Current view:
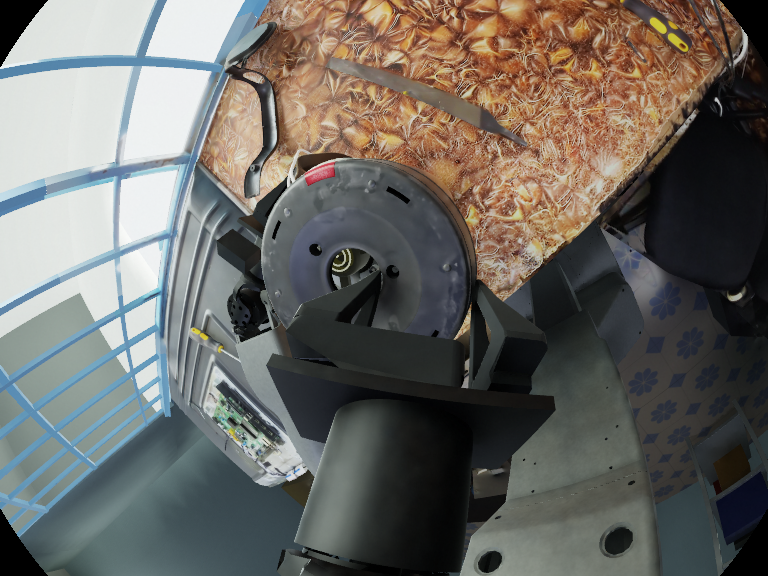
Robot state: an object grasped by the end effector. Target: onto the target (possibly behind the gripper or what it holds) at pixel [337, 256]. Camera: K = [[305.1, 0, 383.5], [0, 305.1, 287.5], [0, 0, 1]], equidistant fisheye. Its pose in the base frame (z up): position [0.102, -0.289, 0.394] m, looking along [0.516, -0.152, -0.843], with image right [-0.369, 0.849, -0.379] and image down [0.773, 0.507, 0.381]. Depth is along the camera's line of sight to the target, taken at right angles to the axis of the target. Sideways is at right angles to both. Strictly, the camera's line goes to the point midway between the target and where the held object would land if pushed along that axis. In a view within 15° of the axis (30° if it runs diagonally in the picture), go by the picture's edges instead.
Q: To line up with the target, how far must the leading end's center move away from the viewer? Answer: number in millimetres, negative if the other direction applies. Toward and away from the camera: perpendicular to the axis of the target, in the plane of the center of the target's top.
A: 24
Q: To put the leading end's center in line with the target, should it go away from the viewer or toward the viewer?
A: Away
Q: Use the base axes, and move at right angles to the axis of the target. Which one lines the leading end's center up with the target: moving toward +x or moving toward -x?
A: +x
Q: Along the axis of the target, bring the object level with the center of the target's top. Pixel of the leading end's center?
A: (372, 263)
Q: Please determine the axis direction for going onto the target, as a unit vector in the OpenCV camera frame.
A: [0.38, -0.38, 0.84]
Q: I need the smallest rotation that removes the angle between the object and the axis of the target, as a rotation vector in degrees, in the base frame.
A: [1, 4, 0]
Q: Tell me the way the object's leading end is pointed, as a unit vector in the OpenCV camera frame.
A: [0.33, -0.34, 0.88]
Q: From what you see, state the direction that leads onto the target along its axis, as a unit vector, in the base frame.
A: [0.00, 0.00, -1.00]
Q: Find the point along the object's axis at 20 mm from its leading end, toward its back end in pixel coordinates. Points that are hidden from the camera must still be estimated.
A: (355, 276)
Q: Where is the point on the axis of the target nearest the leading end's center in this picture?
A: (330, 260)
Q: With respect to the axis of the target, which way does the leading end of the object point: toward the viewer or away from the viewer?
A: Away
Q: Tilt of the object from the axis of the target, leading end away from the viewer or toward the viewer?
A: Away
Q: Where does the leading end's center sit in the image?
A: (367, 268)
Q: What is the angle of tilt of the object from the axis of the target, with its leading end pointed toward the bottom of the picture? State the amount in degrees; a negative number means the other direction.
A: 1
